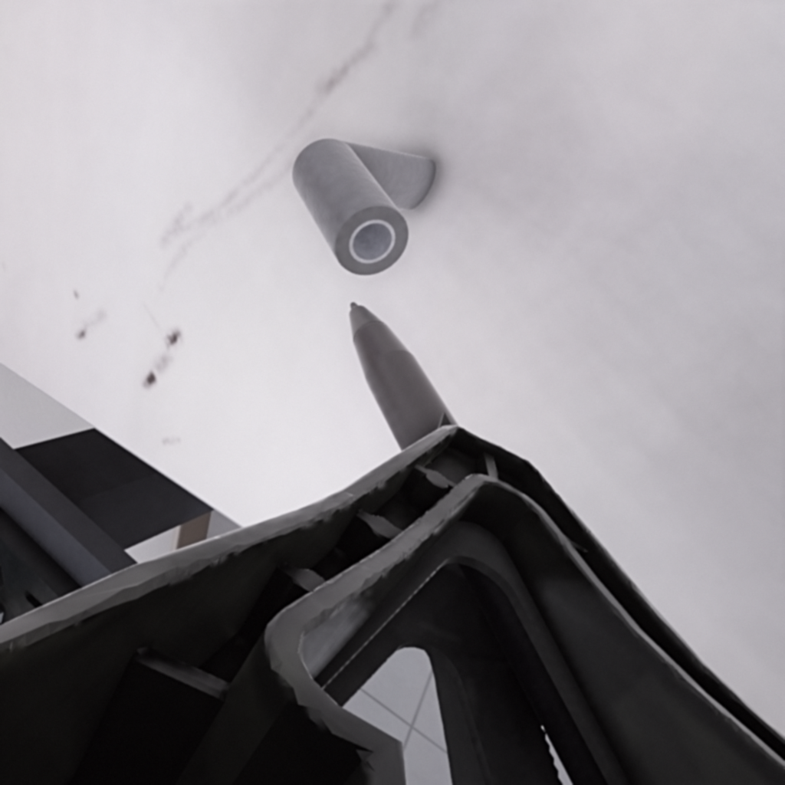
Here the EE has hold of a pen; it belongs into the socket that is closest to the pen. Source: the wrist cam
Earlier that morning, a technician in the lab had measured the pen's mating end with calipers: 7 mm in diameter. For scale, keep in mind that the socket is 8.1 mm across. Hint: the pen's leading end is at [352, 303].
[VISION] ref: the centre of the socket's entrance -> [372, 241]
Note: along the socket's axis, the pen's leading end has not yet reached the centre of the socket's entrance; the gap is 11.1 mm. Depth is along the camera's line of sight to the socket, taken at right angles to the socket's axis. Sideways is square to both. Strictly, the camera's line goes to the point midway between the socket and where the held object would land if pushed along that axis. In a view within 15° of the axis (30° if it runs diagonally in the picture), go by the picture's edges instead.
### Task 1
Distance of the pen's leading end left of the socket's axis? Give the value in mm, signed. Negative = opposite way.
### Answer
9.5
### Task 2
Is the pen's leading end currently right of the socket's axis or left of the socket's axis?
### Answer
Left
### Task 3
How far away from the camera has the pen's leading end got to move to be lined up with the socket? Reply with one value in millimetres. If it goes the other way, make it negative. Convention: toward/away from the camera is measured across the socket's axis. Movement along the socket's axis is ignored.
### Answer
-1.2
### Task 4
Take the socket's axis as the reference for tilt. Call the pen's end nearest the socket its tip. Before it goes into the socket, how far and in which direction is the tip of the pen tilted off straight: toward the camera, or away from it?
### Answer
3° away from the camera
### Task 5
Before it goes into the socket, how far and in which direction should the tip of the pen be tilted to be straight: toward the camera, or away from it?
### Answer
3° toward the camera
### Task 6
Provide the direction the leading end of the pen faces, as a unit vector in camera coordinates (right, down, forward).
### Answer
[-0.34, -0.61, 0.71]
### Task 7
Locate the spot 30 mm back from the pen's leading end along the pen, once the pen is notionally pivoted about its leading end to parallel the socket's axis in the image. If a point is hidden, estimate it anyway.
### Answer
[412, 410]
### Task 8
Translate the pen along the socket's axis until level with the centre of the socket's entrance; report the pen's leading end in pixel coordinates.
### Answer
[334, 271]
